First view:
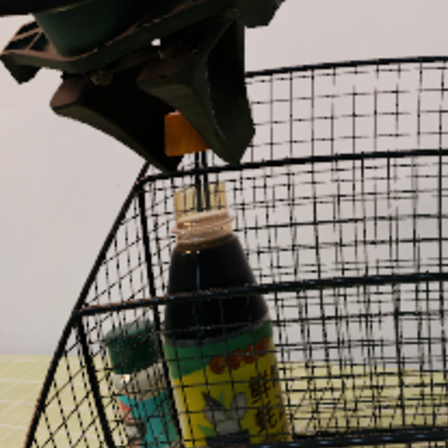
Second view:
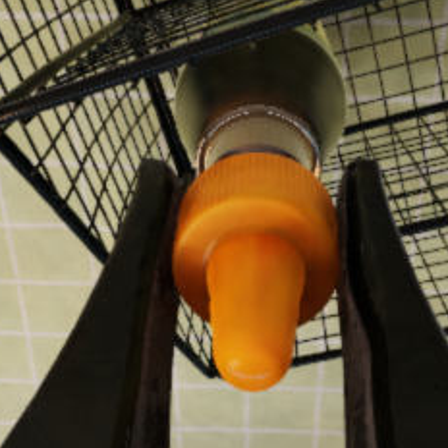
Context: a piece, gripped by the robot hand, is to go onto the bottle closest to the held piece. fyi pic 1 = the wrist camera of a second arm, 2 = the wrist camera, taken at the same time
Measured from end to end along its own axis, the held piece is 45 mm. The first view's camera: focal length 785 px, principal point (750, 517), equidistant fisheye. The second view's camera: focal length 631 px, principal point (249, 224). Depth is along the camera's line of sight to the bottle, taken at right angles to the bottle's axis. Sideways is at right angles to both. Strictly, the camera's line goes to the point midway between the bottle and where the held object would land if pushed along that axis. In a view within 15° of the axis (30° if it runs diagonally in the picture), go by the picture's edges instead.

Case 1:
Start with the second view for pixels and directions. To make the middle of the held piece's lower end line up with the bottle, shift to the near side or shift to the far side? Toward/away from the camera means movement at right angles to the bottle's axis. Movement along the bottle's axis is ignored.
far side
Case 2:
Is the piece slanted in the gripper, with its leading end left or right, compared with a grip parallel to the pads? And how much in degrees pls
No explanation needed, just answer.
0°
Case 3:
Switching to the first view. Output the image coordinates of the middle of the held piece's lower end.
(199, 148)
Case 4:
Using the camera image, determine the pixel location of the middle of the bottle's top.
(202, 216)
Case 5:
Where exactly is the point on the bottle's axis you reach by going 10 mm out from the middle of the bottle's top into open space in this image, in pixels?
(199, 195)
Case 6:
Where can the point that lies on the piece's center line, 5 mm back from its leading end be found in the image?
(198, 137)
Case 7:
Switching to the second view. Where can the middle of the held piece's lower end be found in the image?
(257, 223)
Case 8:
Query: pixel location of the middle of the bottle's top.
(258, 172)
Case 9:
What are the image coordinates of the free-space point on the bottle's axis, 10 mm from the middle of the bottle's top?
(257, 189)
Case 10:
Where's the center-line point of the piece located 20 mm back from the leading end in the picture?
(255, 278)
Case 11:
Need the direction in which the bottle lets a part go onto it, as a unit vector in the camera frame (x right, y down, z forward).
[0.03, -0.46, 0.89]
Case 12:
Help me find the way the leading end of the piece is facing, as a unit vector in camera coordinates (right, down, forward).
[0.03, -0.48, 0.88]
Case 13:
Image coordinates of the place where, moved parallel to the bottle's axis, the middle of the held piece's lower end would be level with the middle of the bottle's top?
(259, 165)
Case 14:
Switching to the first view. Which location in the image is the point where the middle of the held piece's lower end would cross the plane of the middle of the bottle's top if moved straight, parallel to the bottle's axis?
(204, 215)
